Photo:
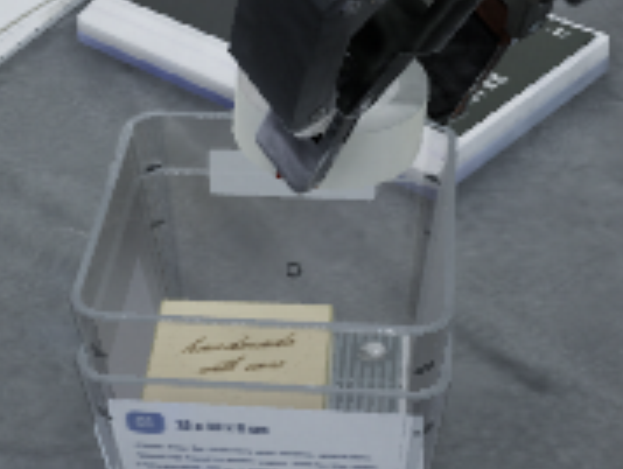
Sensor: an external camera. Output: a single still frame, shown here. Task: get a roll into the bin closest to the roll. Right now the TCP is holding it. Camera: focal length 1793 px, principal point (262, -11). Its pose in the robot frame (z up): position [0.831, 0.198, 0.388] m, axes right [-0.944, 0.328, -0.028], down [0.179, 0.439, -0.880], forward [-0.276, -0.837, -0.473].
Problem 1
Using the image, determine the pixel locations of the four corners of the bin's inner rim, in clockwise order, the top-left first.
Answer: (136, 114), (449, 125), (443, 327), (74, 310)

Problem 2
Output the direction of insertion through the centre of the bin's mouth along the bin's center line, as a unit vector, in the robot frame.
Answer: [0.00, 0.00, -1.00]

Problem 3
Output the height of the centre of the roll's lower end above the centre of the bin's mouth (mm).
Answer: 16.1 mm

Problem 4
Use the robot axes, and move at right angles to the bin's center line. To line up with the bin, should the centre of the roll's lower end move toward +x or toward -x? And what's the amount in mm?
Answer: +x, 19.0 mm

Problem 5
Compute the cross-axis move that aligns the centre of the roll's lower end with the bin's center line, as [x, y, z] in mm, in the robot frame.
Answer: [19.0, 8.7, 0.0]

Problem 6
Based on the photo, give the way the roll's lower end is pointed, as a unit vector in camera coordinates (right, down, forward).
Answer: [-0.06, 0.85, 0.52]

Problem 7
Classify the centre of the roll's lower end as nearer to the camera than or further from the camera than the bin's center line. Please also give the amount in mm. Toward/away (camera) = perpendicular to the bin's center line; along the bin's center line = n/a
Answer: further, 14.6 mm

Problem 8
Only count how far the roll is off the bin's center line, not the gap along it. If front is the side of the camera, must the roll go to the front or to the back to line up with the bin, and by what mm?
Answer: To the front, 14.6 mm.

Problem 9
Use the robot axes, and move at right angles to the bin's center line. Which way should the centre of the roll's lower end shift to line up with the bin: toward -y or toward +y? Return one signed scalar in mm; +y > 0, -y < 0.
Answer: 8.7

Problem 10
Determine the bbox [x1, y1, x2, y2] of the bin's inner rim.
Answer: [74, 114, 449, 327]

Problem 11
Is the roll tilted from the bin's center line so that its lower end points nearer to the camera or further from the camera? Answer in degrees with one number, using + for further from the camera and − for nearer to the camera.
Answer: 2.8

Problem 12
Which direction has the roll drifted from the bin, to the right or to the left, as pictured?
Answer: It has drifted to the right.

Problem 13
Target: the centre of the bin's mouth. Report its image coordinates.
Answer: (275, 210)

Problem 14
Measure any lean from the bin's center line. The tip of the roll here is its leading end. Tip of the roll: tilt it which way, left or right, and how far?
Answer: 5.3° to the right

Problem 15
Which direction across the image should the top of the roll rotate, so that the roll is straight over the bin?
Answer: Left

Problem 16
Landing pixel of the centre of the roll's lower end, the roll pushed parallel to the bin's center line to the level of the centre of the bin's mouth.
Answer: (327, 180)

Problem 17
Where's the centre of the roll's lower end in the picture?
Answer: (327, 132)
